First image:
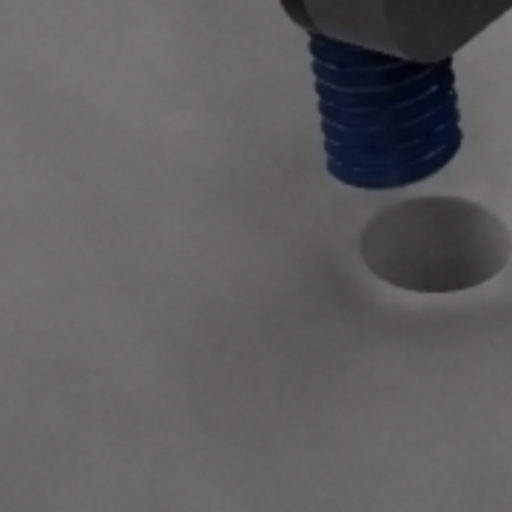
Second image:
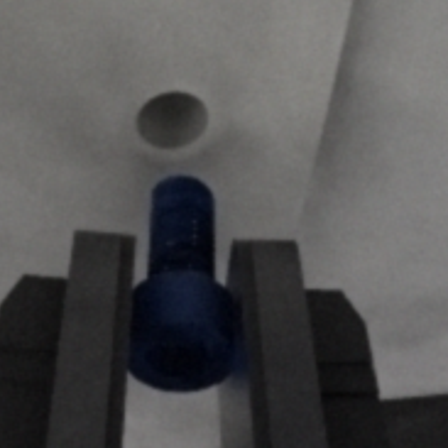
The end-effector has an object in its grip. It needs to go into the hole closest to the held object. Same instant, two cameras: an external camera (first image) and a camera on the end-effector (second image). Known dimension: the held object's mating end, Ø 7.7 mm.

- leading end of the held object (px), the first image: (395, 155)
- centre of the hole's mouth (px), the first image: (437, 240)
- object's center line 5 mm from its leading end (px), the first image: (384, 78)
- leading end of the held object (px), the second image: (183, 197)
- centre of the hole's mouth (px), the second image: (172, 121)
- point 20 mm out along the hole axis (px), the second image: (194, 227)
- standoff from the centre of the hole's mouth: 9 mm
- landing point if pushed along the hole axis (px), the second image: (173, 150)
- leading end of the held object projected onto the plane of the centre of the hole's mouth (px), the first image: (395, 285)
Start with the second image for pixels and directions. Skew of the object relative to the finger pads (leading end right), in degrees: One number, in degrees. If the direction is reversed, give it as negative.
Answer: 1
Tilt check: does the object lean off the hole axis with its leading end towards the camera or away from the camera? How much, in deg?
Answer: away, 2°
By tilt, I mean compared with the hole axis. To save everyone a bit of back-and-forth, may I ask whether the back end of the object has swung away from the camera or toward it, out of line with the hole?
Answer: Toward
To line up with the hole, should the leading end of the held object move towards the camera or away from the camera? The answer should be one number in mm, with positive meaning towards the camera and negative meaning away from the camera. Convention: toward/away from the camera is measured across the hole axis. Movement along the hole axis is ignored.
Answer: 5
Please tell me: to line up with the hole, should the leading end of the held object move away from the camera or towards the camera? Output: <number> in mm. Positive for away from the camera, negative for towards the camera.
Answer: -5
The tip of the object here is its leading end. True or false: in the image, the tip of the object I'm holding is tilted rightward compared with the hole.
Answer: True
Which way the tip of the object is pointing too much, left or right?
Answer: It points too much to the right.
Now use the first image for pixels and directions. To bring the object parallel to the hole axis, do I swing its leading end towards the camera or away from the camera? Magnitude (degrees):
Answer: away, 5°
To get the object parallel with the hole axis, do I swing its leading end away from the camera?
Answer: yes
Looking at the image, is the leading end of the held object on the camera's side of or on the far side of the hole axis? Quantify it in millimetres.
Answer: camera's side, 4 mm
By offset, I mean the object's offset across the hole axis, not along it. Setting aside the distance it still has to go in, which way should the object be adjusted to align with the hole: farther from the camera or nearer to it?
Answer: Farther
